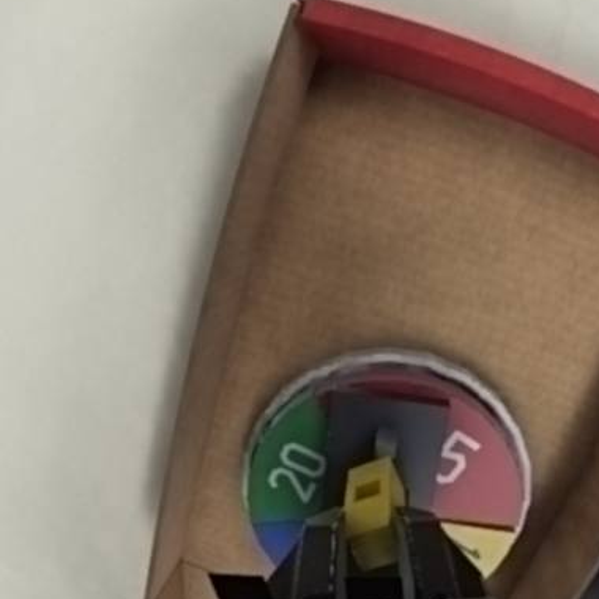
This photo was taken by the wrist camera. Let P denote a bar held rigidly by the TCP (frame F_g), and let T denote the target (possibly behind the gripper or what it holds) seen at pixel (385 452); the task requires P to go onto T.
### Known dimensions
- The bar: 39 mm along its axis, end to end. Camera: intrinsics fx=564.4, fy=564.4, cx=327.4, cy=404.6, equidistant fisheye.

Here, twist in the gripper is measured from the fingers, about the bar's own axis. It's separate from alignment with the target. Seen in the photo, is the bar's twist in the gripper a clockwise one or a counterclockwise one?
It's a counterclockwise twist.
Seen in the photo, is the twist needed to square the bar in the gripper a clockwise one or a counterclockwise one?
It's a clockwise twist.
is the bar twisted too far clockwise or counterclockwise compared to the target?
counterclockwise
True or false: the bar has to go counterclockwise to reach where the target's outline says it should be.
False.
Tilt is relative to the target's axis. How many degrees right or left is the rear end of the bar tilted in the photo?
2° right.
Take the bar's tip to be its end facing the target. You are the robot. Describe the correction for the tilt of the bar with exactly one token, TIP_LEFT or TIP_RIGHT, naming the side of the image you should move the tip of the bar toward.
TIP_RIGHT
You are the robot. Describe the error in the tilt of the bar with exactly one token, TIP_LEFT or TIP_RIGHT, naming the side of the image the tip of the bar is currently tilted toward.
TIP_LEFT
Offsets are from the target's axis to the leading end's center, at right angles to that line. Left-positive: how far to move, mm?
-2.2 mm
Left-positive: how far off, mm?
2.2 mm
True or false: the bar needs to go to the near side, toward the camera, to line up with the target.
True
